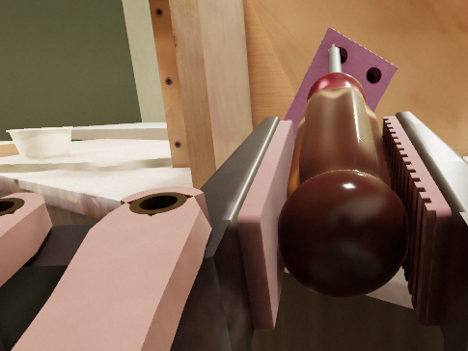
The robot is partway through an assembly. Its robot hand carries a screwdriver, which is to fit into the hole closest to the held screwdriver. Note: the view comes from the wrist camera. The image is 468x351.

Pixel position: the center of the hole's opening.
(339,55)

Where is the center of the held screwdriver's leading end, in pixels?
(333,49)

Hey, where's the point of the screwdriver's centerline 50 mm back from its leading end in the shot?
(334,69)

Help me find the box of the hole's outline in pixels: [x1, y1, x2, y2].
[332, 47, 347, 63]

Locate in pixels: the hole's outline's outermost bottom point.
(339,64)

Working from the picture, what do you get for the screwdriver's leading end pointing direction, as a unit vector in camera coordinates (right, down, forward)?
[0.01, -0.56, 0.83]

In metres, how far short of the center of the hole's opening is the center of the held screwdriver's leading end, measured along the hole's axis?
Unclear when looking along the axis: roughly 0.000 to 0.020 m. A look from the side would help.

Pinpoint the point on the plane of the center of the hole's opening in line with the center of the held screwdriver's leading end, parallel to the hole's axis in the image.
(333,52)

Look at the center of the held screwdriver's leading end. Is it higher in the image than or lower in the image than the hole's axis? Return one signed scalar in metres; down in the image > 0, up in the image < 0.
-0.002

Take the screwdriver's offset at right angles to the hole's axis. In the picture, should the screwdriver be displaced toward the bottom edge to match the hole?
Yes

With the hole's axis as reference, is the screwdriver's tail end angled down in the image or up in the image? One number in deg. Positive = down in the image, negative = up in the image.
16

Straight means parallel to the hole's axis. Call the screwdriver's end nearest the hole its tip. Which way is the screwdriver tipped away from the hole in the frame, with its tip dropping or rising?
rising
